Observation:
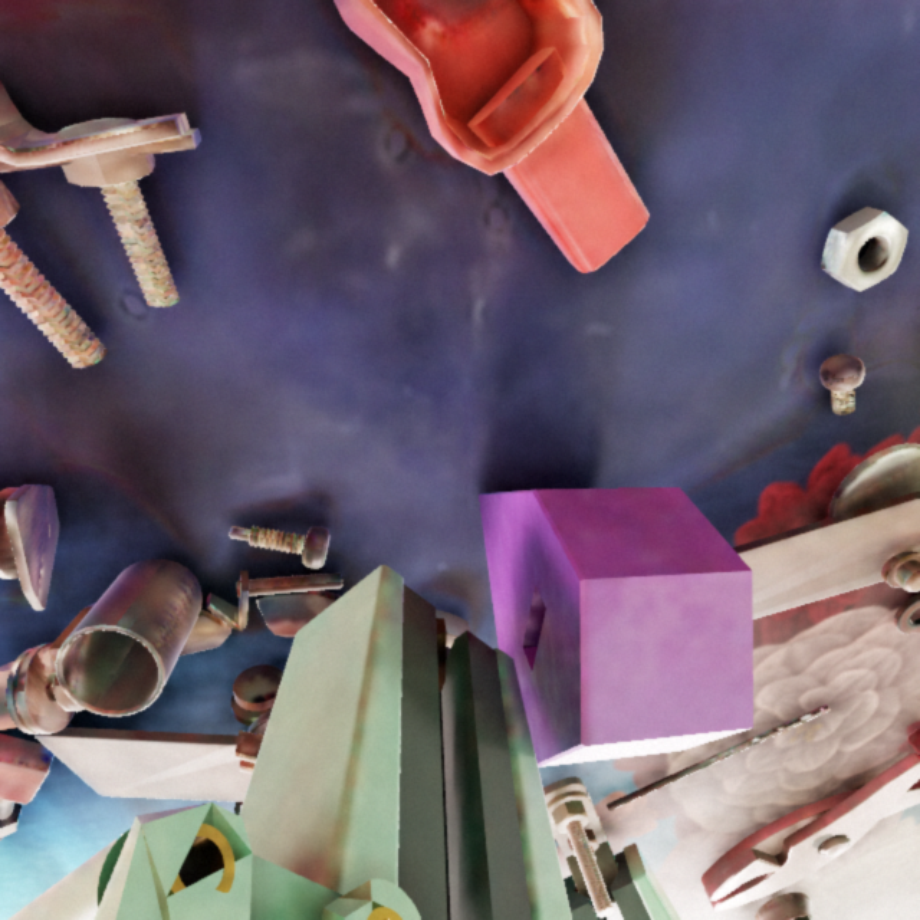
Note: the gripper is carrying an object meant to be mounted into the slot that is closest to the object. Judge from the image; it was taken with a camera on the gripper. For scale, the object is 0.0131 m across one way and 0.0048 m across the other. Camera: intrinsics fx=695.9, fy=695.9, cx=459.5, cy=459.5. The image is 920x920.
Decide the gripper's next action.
Swing the object's tail end 6 deg towards the camera, pivoting on its leading end. Turn it 4 deg clockwise, as seen from its tail end. Shift the object 3 mm up in the image and 8 mm towards the camera. Then slide it straight in.
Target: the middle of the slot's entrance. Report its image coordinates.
(533, 628)
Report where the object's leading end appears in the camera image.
(444, 655)
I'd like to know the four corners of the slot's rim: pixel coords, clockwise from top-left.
(535, 584), (546, 608), (532, 672), (522, 647)
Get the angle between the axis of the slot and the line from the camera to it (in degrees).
71
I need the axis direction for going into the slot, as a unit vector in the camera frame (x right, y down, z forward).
[0.97, -0.01, 0.23]
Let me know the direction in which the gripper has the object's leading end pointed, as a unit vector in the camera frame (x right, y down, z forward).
[0.99, -0.03, 0.13]
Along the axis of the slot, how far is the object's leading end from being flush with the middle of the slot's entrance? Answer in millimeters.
14 mm
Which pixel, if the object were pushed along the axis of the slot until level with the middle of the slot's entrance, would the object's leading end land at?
(520, 649)
